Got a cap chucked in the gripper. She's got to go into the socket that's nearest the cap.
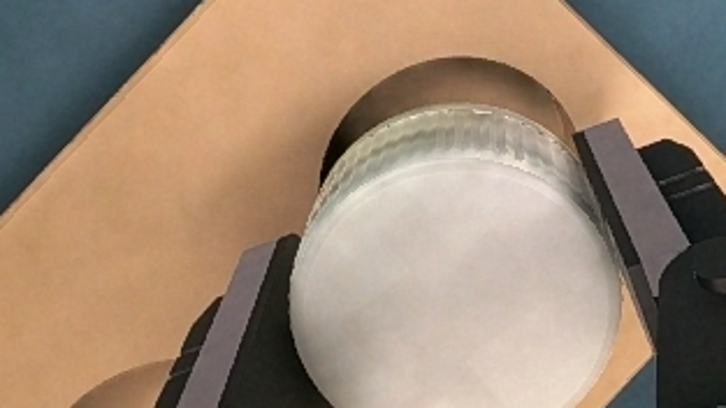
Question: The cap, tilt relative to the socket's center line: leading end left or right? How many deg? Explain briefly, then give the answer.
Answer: Leading end at x=458, y=241
10 mm back along its center line: x=458, y=277
If it were straight, that would be at x=470, y=275
The difference has a component of 12.5 px left
At about 7.82 px/mm, that's 12.5 / 7.82 = 1.6 mm
Its back end leans asin(1.6 / 10) = 9° that way, so its leading end points right
=> 9° right
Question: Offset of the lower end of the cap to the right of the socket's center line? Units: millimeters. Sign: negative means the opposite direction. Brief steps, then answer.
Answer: Leading end at x=458, y=241, socket at x=455, y=186
Gap along the axis ≈ 19.9 mm
Pushed straight in, it lands at x=439, y=188
Its miss has a component of 15.4 px left
Scale that way ≈ 6.19 px/mm
Offset = 15.4 / 6.19 = 2.5 mm
=> -2.5
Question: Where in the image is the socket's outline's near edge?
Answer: x=410, y=65
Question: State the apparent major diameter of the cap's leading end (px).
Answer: 293
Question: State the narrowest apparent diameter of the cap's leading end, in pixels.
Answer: 269
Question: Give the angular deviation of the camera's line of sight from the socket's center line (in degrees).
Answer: 24
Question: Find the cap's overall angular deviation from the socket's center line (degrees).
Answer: 9
